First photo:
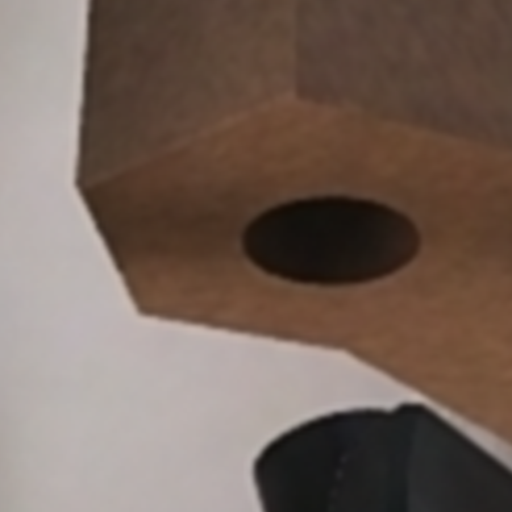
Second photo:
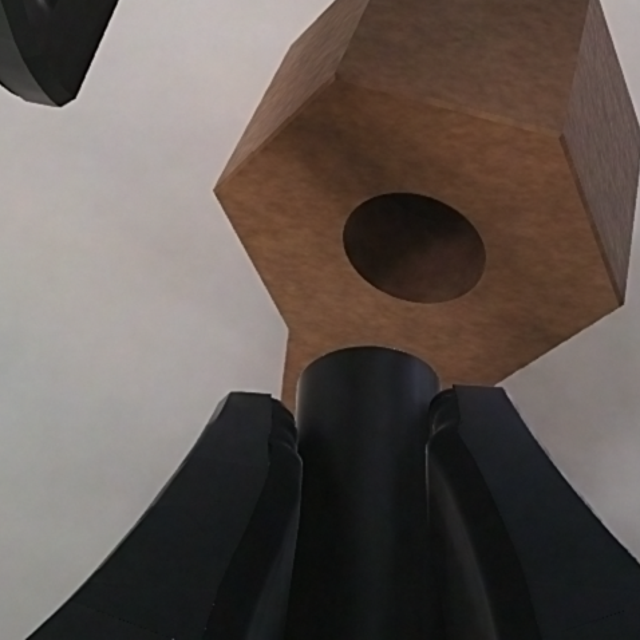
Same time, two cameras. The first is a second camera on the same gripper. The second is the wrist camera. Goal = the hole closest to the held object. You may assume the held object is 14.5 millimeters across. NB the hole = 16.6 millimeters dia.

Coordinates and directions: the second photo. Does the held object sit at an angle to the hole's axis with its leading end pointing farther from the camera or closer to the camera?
Closer
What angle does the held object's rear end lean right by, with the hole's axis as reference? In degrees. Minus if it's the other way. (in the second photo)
+14
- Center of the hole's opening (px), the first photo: (331, 243)
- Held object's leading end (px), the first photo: (332, 450)
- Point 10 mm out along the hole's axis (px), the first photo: (332, 339)
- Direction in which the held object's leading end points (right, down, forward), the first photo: [-0.30, -0.82, 0.49]
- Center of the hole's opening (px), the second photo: (413, 249)
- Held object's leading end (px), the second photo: (369, 386)
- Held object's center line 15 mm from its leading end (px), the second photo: (367, 525)
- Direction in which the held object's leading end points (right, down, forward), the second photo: [0.01, -0.70, 0.71]
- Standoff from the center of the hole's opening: 20.9 mm
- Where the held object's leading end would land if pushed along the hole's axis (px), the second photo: (413, 249)
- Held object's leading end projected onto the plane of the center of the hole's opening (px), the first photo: (330, 242)
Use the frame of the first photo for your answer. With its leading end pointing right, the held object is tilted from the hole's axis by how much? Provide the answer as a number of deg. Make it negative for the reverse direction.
-15
